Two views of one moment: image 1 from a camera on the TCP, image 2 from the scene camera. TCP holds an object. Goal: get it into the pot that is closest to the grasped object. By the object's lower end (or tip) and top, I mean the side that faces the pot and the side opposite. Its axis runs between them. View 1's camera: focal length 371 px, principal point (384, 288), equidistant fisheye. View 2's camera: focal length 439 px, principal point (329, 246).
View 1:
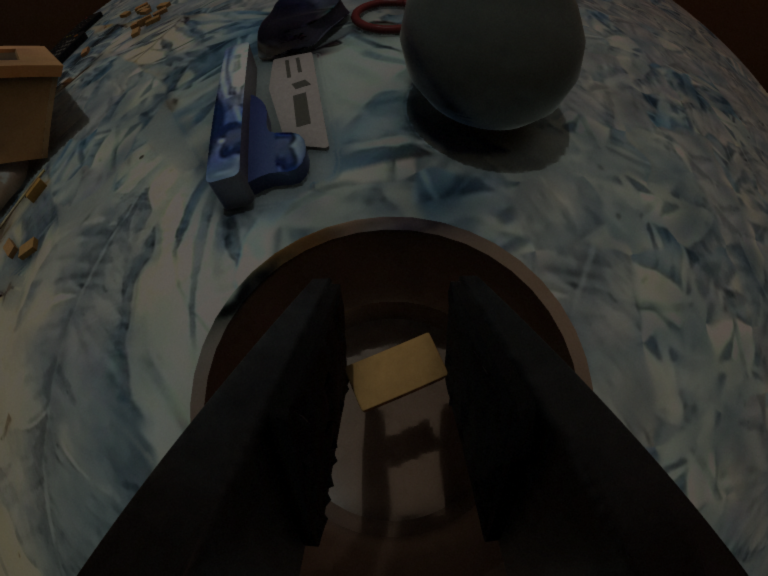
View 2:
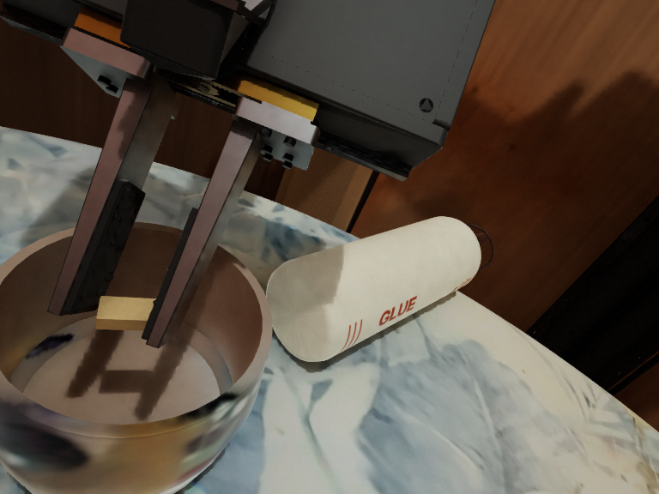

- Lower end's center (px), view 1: (396, 375)
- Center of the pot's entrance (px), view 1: (391, 408)
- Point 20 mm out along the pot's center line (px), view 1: (390, 400)
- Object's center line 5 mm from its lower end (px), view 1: (396, 371)
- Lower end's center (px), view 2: (129, 318)
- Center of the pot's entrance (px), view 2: (141, 307)
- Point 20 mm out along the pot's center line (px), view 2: (147, 268)
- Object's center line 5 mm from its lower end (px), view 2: (130, 309)
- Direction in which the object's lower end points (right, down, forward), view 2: [-0.34, 0.74, 0.58]
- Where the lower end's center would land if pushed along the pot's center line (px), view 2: (128, 320)
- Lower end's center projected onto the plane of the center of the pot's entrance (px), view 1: (396, 375)
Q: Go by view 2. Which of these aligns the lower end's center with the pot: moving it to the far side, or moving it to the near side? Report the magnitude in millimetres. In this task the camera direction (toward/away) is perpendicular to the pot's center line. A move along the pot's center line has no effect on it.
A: Far side, 6 mm
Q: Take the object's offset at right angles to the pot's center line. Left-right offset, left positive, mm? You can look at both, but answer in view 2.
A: 4 mm
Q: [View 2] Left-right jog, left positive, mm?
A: -4 mm
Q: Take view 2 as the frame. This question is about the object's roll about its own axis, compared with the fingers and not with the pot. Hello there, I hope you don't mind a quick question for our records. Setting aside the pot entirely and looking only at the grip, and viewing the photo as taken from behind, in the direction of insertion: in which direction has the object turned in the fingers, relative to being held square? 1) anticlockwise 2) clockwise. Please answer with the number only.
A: 1
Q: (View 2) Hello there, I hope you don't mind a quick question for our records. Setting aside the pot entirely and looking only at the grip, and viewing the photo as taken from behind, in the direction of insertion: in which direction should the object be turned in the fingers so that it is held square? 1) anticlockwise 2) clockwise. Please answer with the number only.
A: 2
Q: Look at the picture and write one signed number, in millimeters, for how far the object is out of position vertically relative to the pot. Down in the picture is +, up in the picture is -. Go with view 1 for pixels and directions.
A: -7 mm
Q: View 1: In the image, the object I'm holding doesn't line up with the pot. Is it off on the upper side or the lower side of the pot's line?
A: upper
